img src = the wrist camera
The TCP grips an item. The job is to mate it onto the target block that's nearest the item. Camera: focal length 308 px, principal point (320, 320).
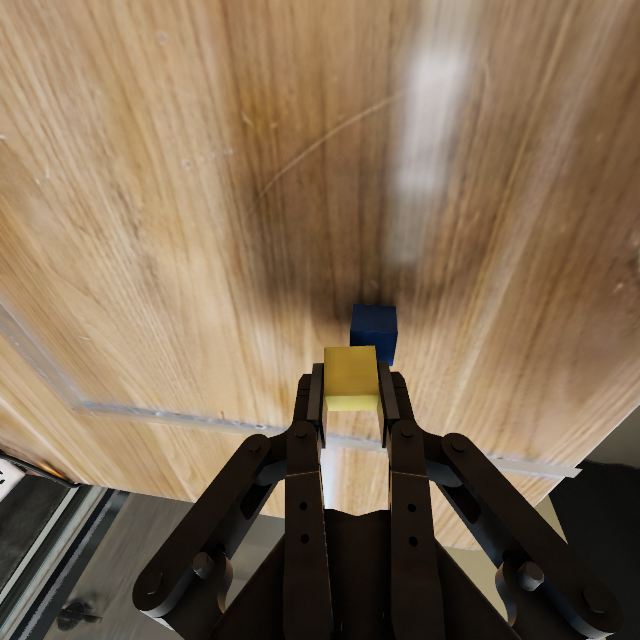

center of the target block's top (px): (372, 349)
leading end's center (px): (349, 356)
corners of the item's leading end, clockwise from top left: (323, 346), (375, 345), (372, 365), (327, 366)
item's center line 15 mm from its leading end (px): (350, 383)
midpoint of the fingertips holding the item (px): (350, 383)
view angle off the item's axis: 65 degrees
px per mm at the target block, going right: 1.8
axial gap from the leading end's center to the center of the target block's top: 6.7 mm
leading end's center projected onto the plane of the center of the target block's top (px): (350, 348)
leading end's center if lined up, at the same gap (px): (371, 357)
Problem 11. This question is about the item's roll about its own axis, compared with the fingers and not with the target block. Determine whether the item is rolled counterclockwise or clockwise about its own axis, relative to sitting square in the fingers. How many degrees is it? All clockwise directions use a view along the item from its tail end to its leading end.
0 degrees
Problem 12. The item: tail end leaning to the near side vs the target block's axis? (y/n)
no
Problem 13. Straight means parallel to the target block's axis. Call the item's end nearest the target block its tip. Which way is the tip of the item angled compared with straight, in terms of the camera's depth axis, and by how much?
Toward the camera, 20°
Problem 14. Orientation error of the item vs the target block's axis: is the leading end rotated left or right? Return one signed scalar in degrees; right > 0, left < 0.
-7
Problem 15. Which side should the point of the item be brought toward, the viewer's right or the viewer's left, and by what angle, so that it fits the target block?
The viewer's right, 7°
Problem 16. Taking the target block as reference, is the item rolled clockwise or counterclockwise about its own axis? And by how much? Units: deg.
2 degrees counterclockwise
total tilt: 21 degrees
